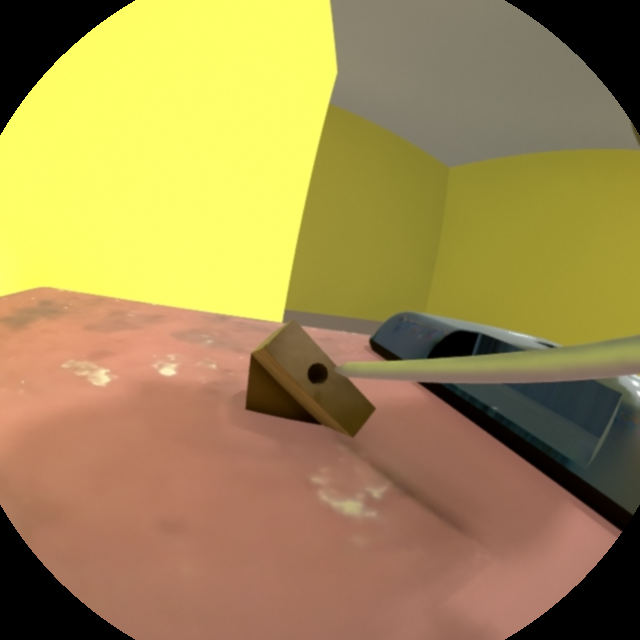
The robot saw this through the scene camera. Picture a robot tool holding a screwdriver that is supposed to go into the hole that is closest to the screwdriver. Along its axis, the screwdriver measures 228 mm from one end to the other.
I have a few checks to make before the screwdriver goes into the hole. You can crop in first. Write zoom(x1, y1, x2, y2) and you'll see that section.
zoom(290, 320, 390, 420)
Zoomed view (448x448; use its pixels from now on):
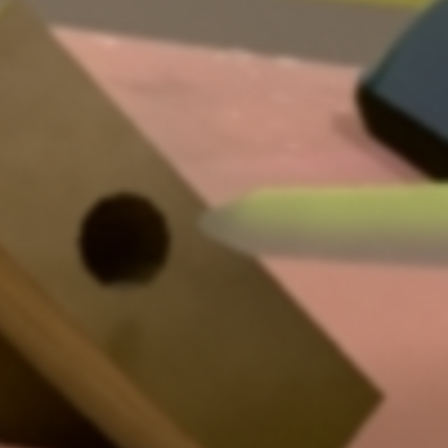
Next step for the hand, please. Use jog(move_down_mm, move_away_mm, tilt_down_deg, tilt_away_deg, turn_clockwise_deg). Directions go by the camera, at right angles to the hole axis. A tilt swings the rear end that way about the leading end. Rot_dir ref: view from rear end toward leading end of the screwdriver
jog(1.3, -2.7, -2, 0, 0)
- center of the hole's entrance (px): (124,241)
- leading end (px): (208,222)
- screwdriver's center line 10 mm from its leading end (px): (283,224)
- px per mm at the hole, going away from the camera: 12.5
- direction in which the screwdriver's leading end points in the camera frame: [-0.39, 0.16, 0.91]
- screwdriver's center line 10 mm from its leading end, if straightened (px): (283,219)
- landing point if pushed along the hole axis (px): (157,223)
